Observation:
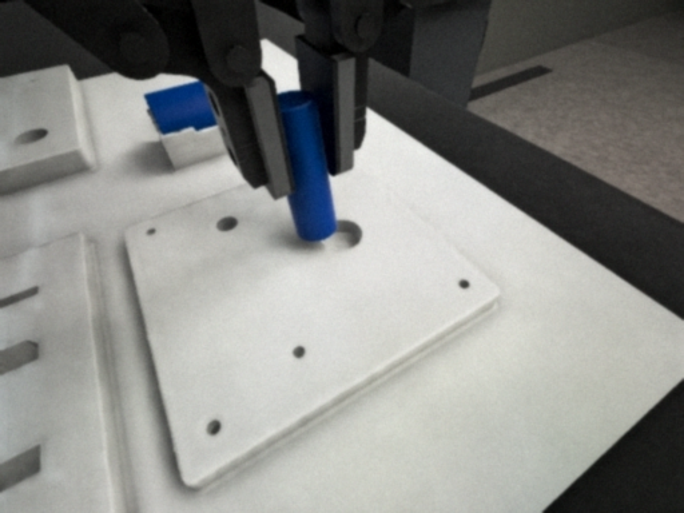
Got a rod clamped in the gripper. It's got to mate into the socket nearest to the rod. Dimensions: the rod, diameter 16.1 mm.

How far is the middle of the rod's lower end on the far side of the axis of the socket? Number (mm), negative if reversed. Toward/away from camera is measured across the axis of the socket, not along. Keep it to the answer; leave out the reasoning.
-1.5
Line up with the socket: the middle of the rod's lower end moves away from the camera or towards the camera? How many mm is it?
1.5 mm away
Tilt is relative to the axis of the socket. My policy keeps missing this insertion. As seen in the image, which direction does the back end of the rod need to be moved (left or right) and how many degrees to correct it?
Right, 4 degrees
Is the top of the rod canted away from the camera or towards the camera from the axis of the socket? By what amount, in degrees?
5° away
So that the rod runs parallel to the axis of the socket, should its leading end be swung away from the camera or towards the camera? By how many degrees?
5° away
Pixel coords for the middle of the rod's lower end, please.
[316, 228]
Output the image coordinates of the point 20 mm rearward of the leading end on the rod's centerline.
[307, 184]
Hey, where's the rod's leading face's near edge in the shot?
[317, 242]
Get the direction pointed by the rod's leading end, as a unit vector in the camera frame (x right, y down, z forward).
[0.12, 0.72, 0.69]
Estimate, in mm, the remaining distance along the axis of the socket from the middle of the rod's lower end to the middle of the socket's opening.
5.6 mm
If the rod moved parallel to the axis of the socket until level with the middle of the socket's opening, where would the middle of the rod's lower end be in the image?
[318, 238]
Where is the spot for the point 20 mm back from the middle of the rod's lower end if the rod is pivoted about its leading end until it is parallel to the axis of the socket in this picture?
[311, 187]
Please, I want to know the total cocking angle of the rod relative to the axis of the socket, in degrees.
7
